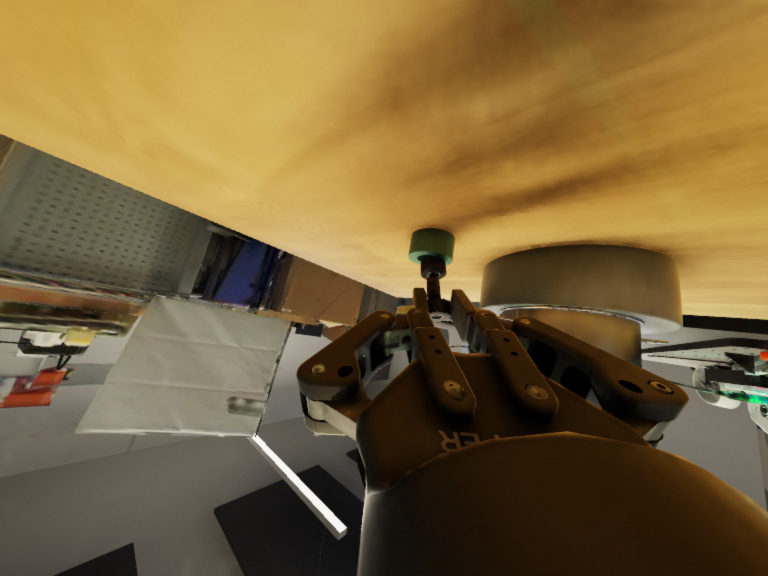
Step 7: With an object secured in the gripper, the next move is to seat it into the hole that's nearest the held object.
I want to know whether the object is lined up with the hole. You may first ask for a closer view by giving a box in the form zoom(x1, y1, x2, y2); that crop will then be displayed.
zoom(370, 230, 470, 330)
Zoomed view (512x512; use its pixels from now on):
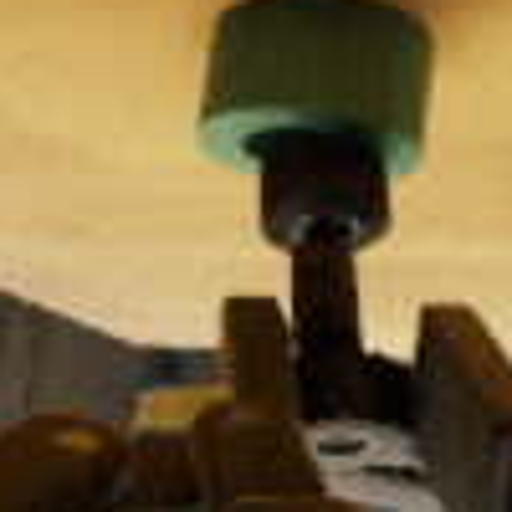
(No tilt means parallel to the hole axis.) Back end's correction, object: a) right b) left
b
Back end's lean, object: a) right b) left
a
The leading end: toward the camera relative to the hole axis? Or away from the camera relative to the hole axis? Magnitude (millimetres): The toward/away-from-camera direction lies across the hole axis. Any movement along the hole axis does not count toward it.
Hard to tell from this view: probably between 7.0 mm toward and 5.0 mm away. A closer look or another angle would help.
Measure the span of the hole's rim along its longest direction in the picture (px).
132 px
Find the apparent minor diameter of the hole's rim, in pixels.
44 px
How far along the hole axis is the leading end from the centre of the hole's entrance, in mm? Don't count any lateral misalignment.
3.6 mm
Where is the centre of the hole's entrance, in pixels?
[305, 152]
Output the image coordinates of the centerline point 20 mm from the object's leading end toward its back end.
[328, 275]
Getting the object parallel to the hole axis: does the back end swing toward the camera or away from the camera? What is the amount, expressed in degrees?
away, 16 degrees
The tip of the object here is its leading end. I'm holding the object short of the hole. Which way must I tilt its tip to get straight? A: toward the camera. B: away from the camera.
A
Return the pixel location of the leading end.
[321, 170]
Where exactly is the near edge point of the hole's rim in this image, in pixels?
[308, 129]
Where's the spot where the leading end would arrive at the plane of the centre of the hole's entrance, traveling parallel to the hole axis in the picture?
[324, 150]
